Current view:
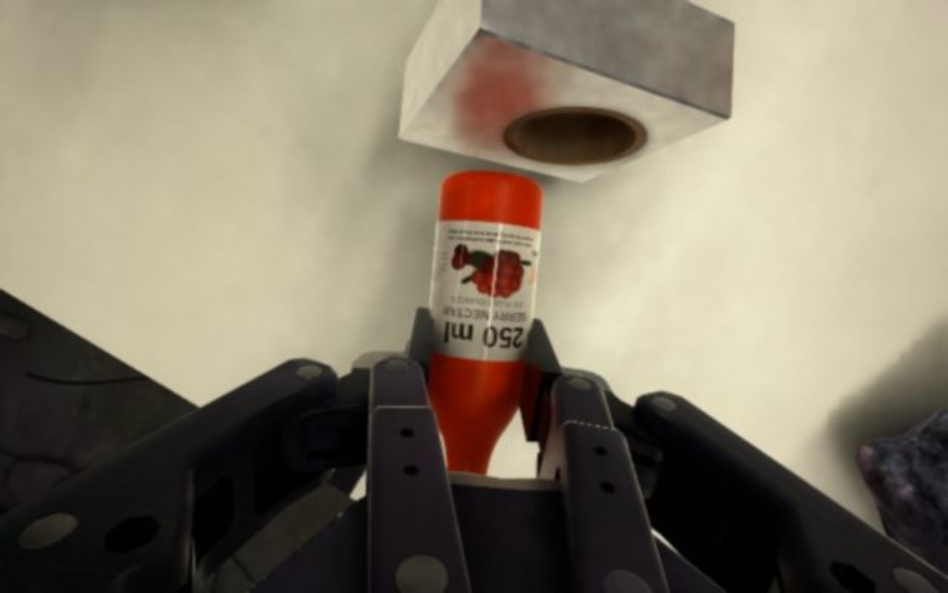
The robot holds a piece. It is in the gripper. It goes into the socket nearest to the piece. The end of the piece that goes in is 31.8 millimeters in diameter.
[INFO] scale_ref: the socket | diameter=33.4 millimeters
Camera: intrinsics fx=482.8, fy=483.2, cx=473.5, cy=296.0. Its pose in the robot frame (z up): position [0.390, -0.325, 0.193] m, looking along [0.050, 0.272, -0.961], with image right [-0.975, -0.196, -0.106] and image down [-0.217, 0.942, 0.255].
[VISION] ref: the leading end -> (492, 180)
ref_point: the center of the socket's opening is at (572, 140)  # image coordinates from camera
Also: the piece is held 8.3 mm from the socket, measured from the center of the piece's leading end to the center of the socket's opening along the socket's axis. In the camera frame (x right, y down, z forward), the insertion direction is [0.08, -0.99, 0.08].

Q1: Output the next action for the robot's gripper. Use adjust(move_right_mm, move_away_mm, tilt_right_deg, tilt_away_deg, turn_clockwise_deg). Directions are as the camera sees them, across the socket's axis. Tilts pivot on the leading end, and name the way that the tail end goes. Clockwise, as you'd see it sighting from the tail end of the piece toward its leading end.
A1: adjust(22.4, -12.6, 1, -6, 0)

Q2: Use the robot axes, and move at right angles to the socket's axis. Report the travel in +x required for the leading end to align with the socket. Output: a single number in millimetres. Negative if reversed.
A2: -21

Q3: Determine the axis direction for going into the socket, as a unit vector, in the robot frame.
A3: [0.14, -0.93, -0.34]

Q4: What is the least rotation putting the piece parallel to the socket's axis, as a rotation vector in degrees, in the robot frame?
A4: [6, 1, 1]

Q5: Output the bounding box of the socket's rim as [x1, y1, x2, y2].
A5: [512, 112, 636, 162]

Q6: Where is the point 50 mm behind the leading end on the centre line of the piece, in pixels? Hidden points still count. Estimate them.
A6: (478, 342)

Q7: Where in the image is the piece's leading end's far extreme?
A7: (495, 190)

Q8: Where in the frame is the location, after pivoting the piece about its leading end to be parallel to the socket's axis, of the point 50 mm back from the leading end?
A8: (479, 343)

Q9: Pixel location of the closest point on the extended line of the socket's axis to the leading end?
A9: (570, 169)

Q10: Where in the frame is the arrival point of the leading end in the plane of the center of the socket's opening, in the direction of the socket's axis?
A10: (494, 153)

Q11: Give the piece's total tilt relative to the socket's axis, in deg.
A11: 6.2 deg

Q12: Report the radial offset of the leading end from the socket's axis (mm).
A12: 26 mm
